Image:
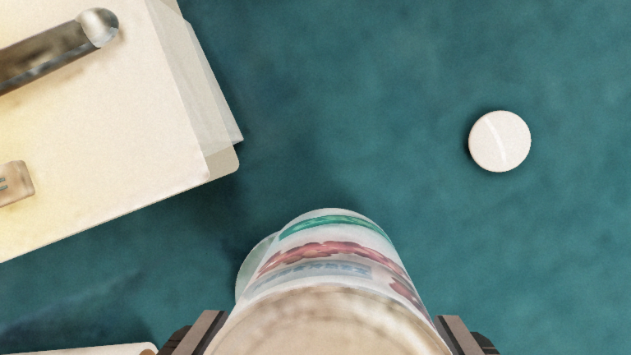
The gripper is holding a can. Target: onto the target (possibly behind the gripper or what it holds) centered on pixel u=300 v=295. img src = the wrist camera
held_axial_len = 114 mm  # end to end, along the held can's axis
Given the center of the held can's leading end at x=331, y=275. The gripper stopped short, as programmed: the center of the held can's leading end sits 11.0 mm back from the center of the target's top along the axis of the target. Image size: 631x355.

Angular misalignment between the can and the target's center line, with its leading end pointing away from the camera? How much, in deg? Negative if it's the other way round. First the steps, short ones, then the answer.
Leading end at x=331, y=275
50 mm back along its center line: x=331, y=316
If it were straight, that would be at x=331, y=317
The difference has a component of 1.3 px closer to the camera
At about 2.63 px/mm, that's 1.3 / 2.63 = 0.5 mm
Its rear end leans asin(0.5 / 50) = 1° that way, so its leading end points farther from the camera
=> 1
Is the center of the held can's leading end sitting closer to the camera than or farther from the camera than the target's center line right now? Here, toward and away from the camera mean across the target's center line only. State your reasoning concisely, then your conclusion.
Leading end at x=331, y=275, target at x=300, y=295
Gap along the axis ≈ 11.0 mm
Pushed straight on, it lands at x=331, y=268
Its miss has a component of 30.4 px closer to the camera
Scale that way ≈ 1.95 px/mm
Offset = 30.4 / 1.95 = 15.6 mm
=> closer
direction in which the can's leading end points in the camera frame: [0.04, -0.09, 1.00]
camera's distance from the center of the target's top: 24.1 cm
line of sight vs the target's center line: 20°
